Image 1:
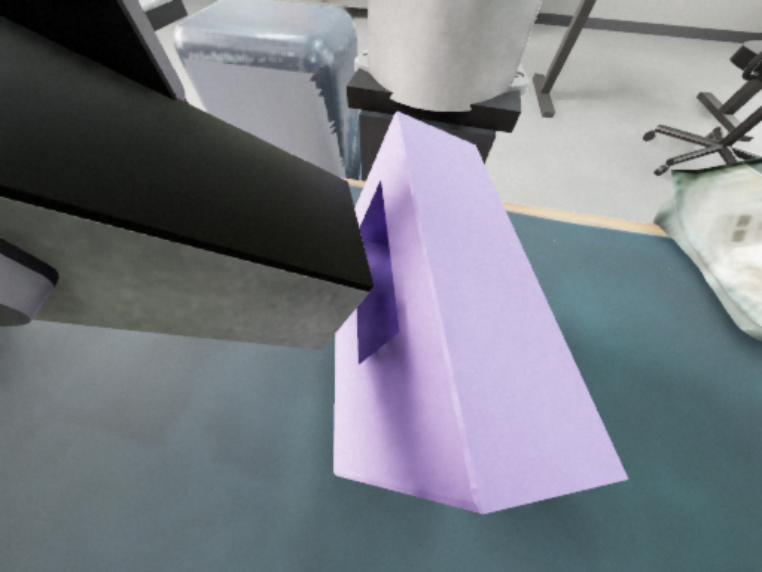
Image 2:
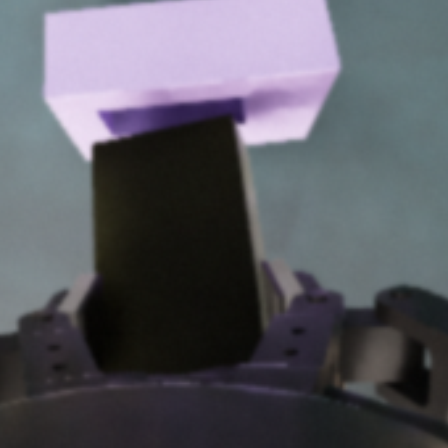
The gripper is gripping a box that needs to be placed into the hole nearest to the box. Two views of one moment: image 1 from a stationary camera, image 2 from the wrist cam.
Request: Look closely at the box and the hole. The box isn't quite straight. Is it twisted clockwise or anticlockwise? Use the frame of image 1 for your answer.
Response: anticlockwise
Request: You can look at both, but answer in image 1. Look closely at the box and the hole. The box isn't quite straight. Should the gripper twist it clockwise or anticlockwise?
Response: clockwise
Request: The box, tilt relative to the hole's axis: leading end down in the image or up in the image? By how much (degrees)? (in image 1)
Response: Down, 7.1°
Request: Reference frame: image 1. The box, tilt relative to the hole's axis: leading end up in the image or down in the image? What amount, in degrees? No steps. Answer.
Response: Down, 7.1°
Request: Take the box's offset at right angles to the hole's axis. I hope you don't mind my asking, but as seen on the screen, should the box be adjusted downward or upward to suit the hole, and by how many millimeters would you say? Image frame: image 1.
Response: Downward, 2.1 mm
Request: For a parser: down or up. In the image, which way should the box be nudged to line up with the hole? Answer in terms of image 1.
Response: down
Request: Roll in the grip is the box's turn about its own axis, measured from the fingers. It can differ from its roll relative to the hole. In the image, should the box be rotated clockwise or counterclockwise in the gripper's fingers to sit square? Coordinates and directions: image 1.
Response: clockwise
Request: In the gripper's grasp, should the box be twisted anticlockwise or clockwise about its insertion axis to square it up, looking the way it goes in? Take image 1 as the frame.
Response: Clockwise
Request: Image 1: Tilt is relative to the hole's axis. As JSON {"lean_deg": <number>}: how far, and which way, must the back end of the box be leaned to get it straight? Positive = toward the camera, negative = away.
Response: {"lean_deg": -8.0}
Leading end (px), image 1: [338, 256]
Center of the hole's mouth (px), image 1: [370, 269]
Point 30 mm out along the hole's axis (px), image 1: [261, 250]
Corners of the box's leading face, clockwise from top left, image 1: [348, 181], [375, 287], [325, 351], [319, 239]
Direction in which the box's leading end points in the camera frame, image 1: [0.83, 0.24, 0.50]
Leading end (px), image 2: [171, 145]
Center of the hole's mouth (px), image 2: [175, 118]
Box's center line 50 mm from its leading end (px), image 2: [182, 290]
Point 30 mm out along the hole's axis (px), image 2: [183, 203]
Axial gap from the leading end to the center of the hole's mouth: 0.99 cm
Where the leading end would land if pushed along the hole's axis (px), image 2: [169, 117]
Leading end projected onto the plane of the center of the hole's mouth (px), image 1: [370, 262]
